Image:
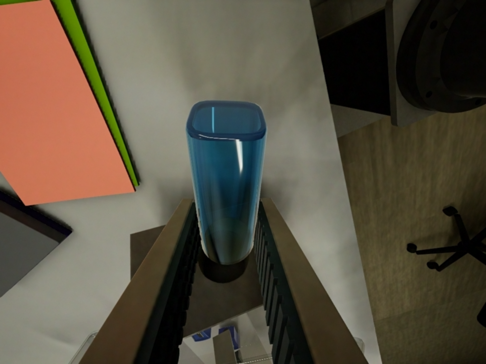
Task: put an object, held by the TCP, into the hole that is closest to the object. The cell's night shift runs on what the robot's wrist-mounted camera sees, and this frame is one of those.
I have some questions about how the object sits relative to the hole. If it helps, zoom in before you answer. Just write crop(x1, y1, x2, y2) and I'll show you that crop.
crop(120, 50, 410, 340)
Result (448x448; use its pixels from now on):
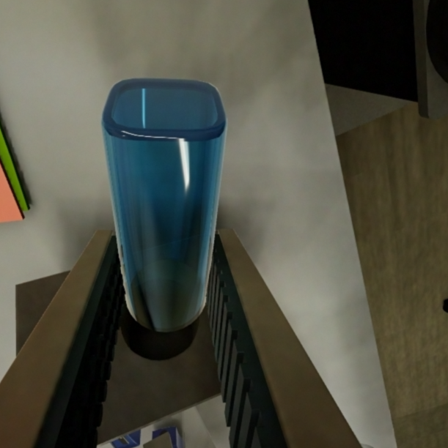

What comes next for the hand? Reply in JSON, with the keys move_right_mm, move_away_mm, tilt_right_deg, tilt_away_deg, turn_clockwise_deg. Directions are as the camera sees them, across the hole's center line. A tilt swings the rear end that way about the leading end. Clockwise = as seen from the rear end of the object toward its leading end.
{"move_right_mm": -2.2, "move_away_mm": -2.8, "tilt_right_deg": 0, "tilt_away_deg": -9, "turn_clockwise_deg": 0}

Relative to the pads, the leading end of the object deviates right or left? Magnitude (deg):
0 deg

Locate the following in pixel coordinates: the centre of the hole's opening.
(160, 316)

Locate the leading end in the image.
(166, 291)

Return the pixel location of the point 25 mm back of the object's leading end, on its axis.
(166, 242)

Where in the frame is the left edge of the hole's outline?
(119, 318)

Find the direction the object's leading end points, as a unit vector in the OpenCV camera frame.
[-0.05, 0.71, 0.71]

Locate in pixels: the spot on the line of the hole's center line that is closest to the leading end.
(159, 300)

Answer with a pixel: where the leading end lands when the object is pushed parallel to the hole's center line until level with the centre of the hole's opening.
(166, 308)
